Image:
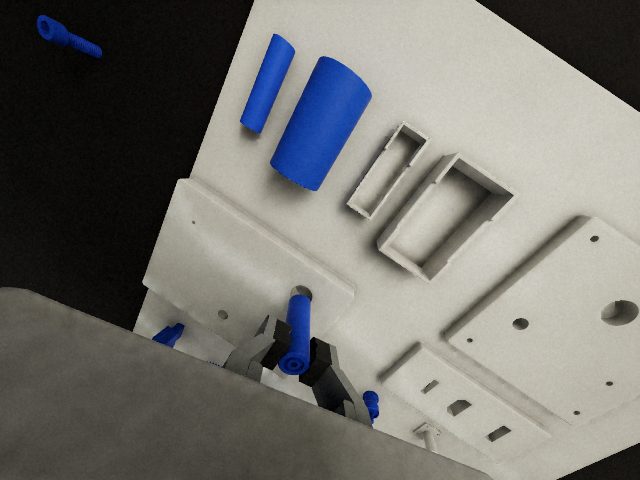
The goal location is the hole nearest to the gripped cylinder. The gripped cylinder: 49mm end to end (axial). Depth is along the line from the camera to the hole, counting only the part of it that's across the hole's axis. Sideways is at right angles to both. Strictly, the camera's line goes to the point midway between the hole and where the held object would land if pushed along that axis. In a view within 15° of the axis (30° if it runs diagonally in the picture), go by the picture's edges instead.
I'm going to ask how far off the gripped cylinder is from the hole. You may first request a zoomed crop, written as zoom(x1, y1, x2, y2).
zoom(220, 260, 360, 400)
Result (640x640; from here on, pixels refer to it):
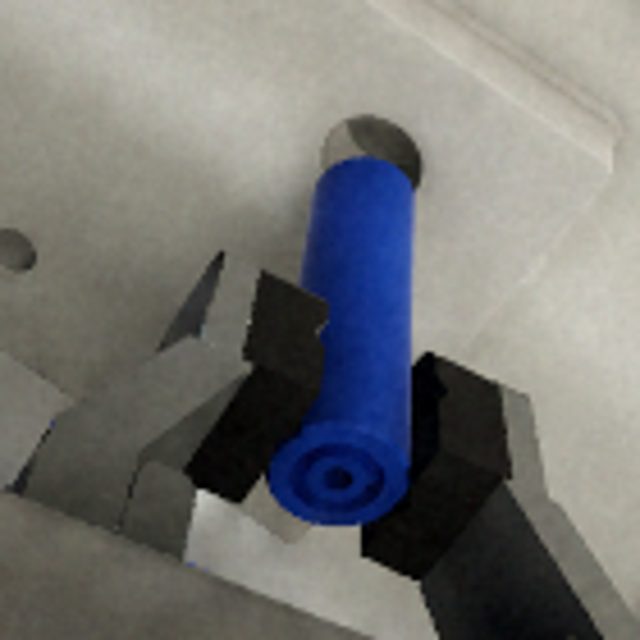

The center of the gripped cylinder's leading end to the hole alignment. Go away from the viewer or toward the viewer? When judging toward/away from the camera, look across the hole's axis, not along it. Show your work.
Leading end at (363, 197), hole at (371, 163)
Gap along the axis ≈ 4.8 mm
Pushed straight in, it lands at (372, 181)
Its miss has a component of 15.5 px away from the viewer
Scale that way ≈ 5.23 px/mm
Offset = 15.5 / 5.23 = 3.0 mm
=> toward

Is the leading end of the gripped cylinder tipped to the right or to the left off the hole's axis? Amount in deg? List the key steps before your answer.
Leading end at (363, 197)
30 mm back along its center line: (349, 345)
If it were straight, that would be at (299, 327)
The difference has a component of 53.0 px to the right
At about 7.76 px/mm, that's 53.0 / 7.76 = 6.8 mm
Its rear end leans asin(6.8 / 30) = 13° that way, so its leading end points to the left
=> left, 13°
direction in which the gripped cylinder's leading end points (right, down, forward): [-0.03, -0.36, 0.93]
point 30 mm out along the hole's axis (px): (310, 282)
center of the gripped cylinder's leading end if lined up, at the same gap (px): (362, 179)
